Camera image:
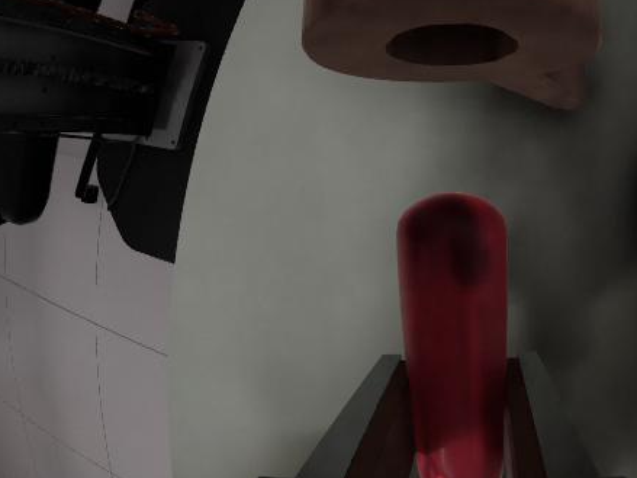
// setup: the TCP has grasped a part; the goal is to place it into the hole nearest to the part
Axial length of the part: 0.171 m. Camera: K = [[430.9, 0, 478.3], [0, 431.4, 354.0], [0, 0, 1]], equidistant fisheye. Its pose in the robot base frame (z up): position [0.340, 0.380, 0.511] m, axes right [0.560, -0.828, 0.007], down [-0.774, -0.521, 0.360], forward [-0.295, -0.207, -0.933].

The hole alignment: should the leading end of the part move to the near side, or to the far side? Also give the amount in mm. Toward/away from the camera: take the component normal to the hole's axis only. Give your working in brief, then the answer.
Leading end at [450, 192], hole at [451, 47]
Gap along the axis ≈ 23.7 mm
Pushed straight in, it lands at [449, 51]
Its miss has a component of 4.4 px to the far side
Scale that way ≈ 1.96 px/mm
Offset = 4.4 / 1.96 = 2.2 mm
Answer: 2.2 mm to the near side

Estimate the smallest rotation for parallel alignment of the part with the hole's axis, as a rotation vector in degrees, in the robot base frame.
[0, 0, 0]

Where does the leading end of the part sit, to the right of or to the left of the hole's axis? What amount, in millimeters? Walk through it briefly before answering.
Leading end at [450, 192], hole at [451, 47]
Gap along the axis ≈ 23.7 mm
Pushed straight in, it lands at [449, 51]
Its miss has a component of 2.6 px left
Scale that way ≈ 6.42 px/mm
Offset = 2.6 / 6.42 = 0.4 mm
Answer: 0.4 mm left

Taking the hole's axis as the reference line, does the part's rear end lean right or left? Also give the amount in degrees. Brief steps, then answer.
Leading end at [450, 192]
30 mm back along its center line: [455, 367]
If it were straight, that would be at [454, 367]
The difference has a component of 1.0 px right
At about 5.68 px/mm, that's 1.0 / 5.68 = 0.2 mm
Its rear end leans asin(0.2 / 30) = 0° that way
Answer: 0°

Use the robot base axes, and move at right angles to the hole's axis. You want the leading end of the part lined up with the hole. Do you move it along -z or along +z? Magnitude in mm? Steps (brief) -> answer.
Move right ≈ 0.4 mm, along [0.57, -0.82, -0.05]
Move to the far side ≈ -2.2 mm, along [-0.03, 0.04, -1.00]
z: 0.4 × -0.05 + -2.2 × -1.0 = 2.2 mm
Answer: 2.2 mm +z

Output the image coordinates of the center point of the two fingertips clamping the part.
[459, 393]

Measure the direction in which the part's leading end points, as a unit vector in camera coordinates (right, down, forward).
[-0.02, -0.94, -0.35]
